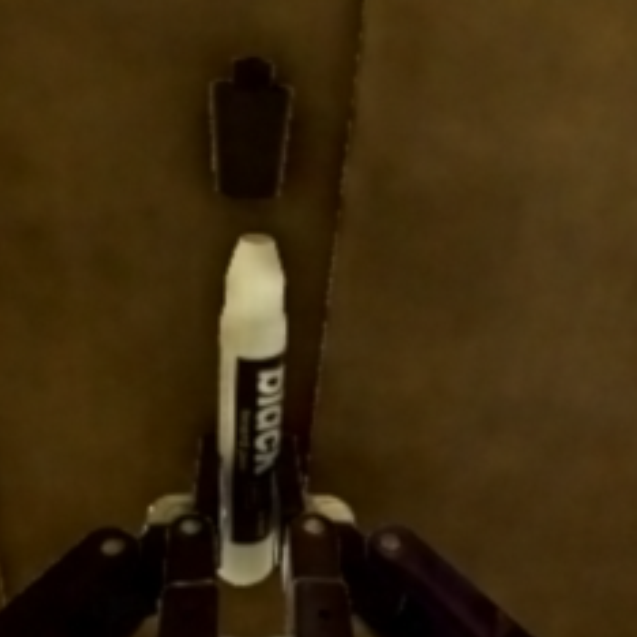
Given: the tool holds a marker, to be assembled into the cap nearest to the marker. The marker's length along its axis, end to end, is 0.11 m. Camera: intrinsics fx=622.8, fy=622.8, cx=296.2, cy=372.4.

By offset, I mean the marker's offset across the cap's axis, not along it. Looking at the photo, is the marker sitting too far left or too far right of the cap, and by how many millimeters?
Too far right, 2.7 mm
